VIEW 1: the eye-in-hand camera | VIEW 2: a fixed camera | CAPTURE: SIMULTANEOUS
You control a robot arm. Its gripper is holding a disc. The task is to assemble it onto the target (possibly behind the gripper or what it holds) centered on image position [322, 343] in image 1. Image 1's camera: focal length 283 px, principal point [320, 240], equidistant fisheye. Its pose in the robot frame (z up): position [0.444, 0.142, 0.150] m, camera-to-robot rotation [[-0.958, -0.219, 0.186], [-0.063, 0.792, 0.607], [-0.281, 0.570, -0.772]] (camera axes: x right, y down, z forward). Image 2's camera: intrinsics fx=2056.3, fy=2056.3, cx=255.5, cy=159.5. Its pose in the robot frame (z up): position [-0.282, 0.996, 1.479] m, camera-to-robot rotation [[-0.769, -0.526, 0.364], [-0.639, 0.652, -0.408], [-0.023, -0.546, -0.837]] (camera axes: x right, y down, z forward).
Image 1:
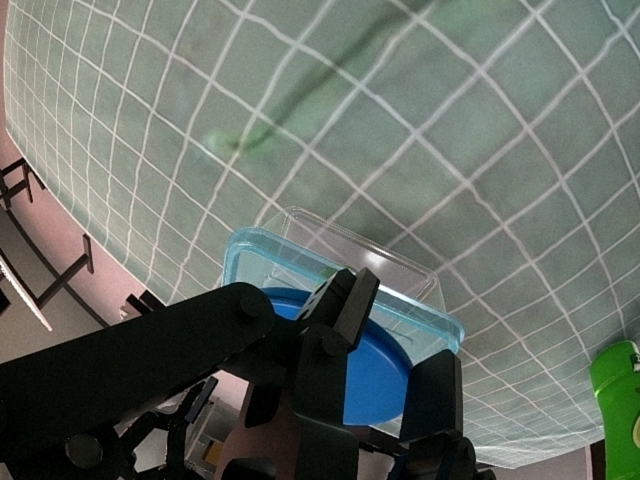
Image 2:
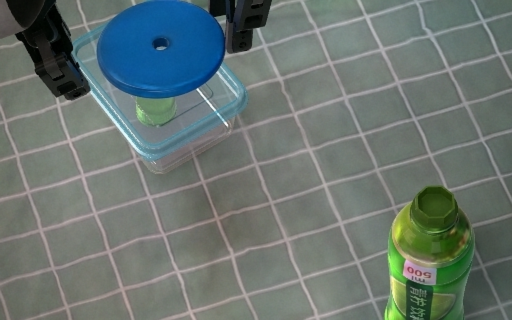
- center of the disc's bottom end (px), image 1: [315, 363]
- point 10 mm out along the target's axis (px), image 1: [317, 357]
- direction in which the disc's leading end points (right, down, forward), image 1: [0.37, -0.49, 0.79]
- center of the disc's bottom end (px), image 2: [161, 52]
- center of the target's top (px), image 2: [156, 70]
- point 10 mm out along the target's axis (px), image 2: [155, 63]
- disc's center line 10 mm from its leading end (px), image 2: [160, 44]
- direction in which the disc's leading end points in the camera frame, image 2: [0.06, 0.64, 0.76]
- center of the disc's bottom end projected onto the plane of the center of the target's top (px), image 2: [163, 65]
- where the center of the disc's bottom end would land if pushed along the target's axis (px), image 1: [324, 336]
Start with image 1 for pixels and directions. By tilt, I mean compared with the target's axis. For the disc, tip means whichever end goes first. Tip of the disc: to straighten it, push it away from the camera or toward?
Toward
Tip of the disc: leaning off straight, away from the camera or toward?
Away
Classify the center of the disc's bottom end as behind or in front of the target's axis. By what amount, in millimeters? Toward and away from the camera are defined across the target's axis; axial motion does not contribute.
in front, 8.1 mm
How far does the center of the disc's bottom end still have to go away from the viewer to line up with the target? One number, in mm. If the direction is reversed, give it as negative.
+8.1
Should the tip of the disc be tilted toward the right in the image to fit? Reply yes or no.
no
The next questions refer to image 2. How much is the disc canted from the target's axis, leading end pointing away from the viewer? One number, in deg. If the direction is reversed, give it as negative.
-7
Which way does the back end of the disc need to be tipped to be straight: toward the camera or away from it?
The back end needs to be tipped toward the camera.
